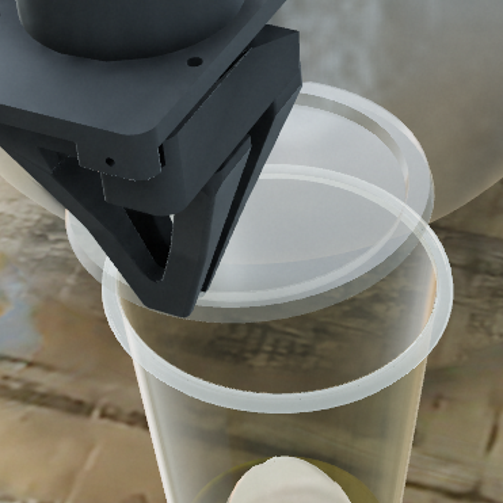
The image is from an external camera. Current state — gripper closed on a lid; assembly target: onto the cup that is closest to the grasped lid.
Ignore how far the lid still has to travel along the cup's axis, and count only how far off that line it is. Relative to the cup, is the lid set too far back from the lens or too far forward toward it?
Too far back from the lens, 10.6 mm.
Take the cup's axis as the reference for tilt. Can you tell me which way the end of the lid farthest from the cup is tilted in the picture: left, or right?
Left
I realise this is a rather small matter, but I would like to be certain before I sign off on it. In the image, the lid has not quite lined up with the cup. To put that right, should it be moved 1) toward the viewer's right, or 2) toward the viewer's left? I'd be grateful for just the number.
1
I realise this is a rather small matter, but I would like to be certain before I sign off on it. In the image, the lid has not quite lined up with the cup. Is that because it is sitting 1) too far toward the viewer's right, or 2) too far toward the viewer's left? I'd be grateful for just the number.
2
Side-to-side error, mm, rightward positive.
-9.0 mm
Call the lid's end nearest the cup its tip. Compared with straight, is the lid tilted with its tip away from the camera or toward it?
It's tilted with its tip toward the camera.
